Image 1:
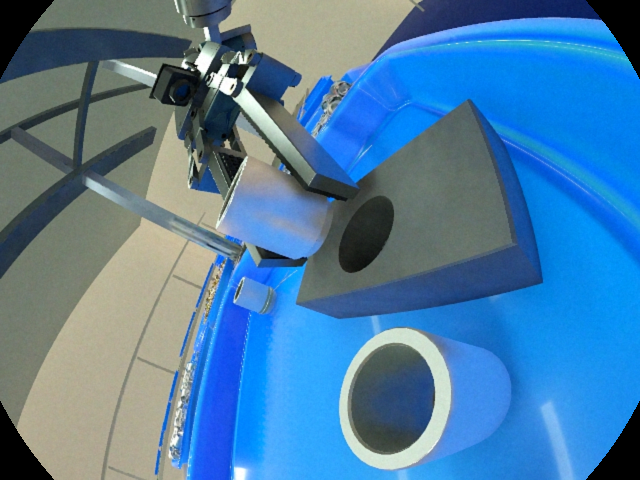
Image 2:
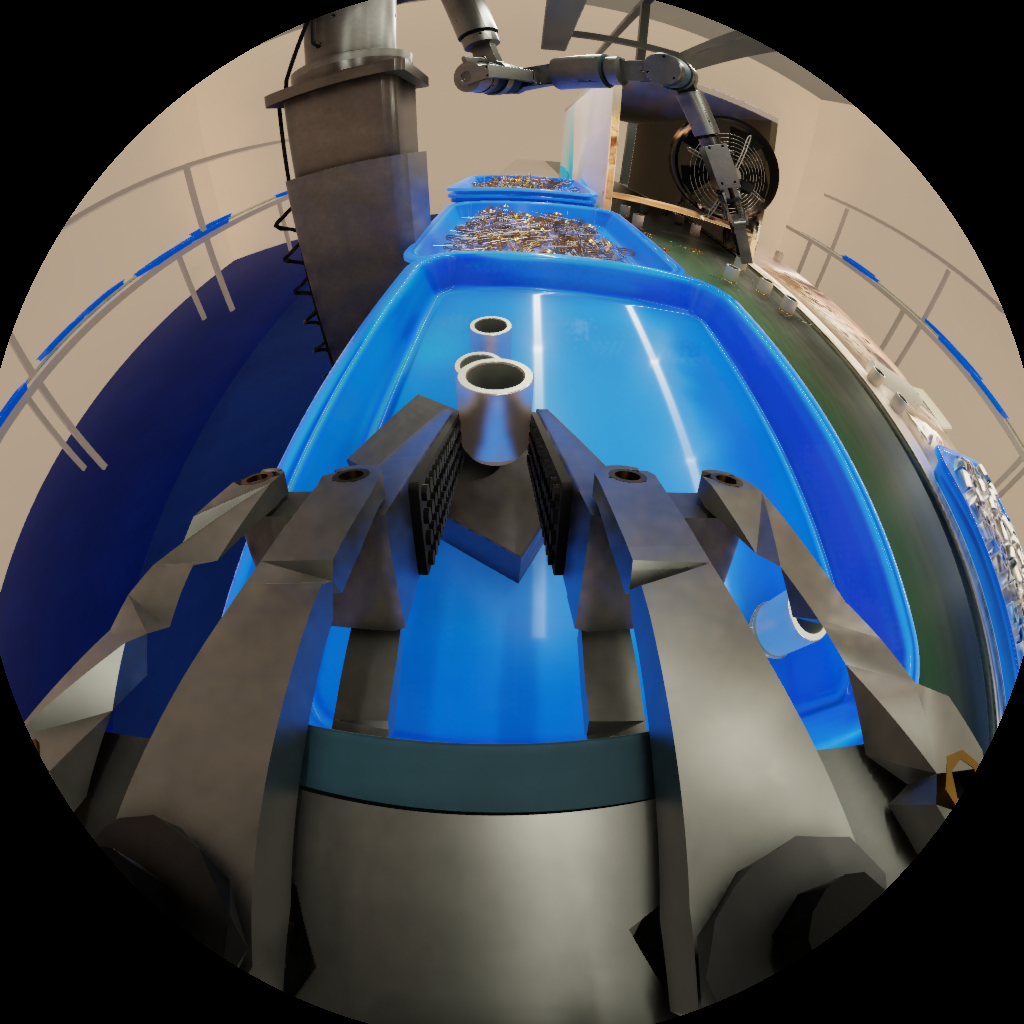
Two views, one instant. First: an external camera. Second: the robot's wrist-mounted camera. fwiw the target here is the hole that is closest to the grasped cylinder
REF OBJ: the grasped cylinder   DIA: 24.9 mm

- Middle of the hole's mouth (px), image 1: x=363, y=232
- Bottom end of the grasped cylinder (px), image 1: x=315, y=228
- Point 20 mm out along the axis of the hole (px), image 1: x=310, y=203
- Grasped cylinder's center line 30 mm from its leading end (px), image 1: x=233, y=193
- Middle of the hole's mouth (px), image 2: x=471, y=454
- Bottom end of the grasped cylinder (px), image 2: x=495, y=447
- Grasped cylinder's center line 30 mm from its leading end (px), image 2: x=495, y=377
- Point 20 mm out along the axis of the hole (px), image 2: x=468, y=418
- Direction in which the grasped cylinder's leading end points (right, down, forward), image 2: [-0.03, 0.64, 0.77]
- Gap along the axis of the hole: 11.7 mm
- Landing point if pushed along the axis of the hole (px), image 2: x=495, y=467
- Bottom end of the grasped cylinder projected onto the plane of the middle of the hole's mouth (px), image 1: x=342, y=242
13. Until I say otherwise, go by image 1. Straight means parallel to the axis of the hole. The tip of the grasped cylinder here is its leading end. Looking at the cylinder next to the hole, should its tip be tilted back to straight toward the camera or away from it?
Its tip should be tilted back toward the camera.
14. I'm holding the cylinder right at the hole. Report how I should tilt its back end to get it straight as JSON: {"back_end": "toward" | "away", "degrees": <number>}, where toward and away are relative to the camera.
{"back_end": "away", "degrees": 6.3}
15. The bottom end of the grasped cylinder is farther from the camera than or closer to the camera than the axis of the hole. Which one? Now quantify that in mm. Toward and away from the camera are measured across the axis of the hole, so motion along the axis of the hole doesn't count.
Farther, 10.6 mm
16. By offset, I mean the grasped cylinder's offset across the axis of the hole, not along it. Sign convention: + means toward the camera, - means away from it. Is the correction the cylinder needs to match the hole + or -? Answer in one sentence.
The correction is +.
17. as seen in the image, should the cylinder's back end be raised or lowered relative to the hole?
it should be raised.
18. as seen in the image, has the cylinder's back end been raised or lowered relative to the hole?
it's been lowered.
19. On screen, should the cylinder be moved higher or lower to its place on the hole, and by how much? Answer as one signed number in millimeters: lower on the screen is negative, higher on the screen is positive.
+6.2 mm
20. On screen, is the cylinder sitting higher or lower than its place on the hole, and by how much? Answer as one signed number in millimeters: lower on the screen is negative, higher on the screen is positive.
-6.2 mm
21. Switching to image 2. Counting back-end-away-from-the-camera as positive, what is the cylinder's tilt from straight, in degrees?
6.9 degrees
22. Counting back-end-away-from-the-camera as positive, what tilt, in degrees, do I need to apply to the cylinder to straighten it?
-6.9 degrees
